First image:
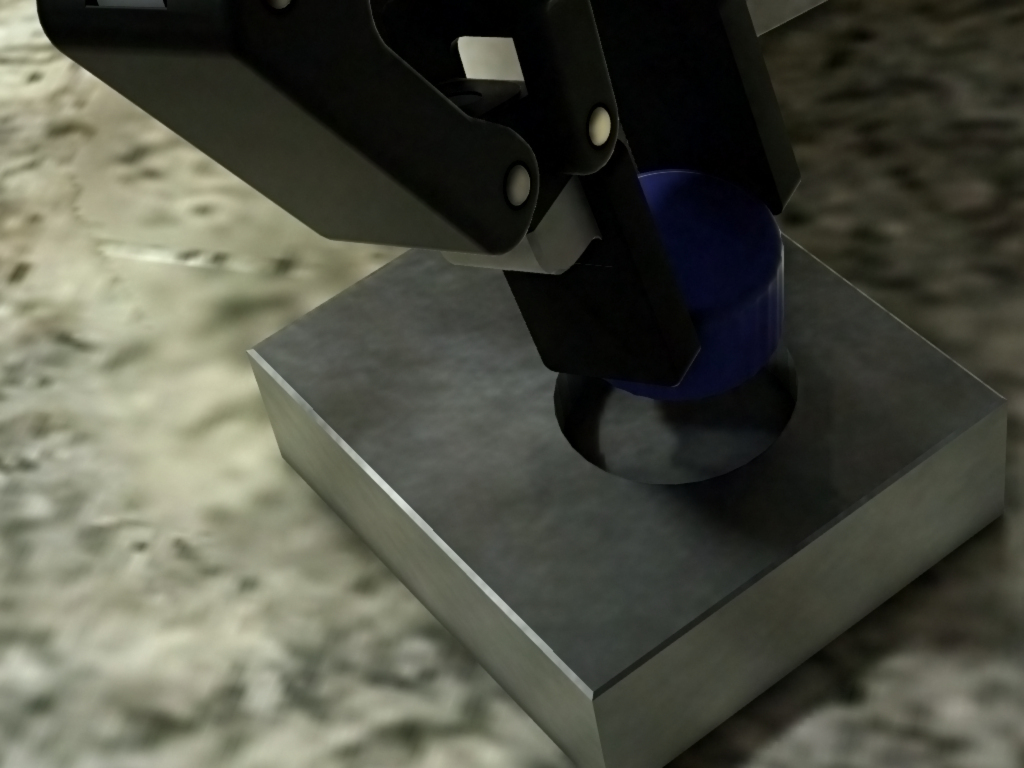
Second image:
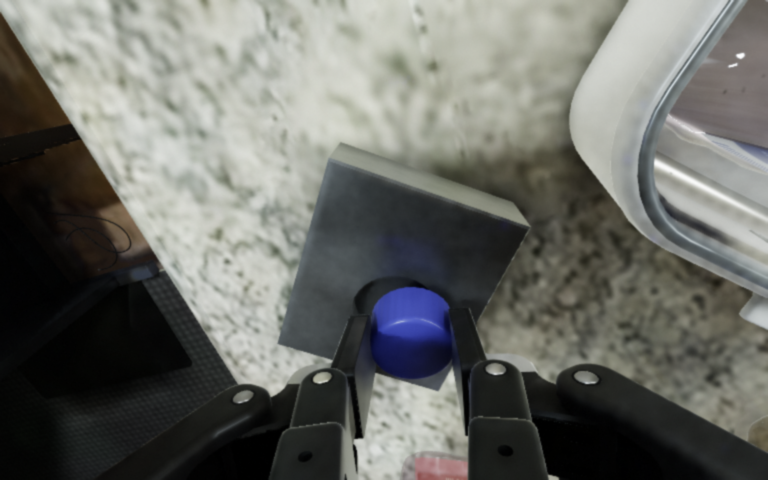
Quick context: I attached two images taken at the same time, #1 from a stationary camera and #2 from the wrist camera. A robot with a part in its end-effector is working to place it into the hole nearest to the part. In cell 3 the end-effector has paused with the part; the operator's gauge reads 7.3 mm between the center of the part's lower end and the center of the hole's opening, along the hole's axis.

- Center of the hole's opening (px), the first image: (675, 389)
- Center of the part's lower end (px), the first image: (676, 318)
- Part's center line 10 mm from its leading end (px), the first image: (675, 271)
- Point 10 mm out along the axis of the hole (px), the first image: (669, 342)
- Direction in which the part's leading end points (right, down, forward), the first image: [0.07, 0.64, 0.77]
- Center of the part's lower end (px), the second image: (411, 319)
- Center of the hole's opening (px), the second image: (394, 313)
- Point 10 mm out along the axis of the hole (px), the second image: (394, 329)
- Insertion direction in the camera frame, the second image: [0.06, -0.43, 0.90]
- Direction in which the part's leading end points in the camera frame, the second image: [0.05, -0.50, 0.86]
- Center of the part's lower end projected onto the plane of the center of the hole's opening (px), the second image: (411, 308)
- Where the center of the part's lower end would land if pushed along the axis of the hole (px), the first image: (680, 352)

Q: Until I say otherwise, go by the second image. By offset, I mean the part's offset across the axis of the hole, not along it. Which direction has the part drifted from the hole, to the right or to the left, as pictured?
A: It has drifted to the right.

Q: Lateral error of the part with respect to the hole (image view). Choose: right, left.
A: Right

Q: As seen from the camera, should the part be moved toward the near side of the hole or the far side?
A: far

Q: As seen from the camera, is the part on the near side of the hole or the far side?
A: near

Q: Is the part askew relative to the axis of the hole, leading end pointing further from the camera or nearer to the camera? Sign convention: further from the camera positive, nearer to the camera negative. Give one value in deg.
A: -4.6

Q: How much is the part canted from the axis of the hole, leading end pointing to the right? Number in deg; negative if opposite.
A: -0.3

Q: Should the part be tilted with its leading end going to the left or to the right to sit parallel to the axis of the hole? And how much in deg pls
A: 0.3 degrees right
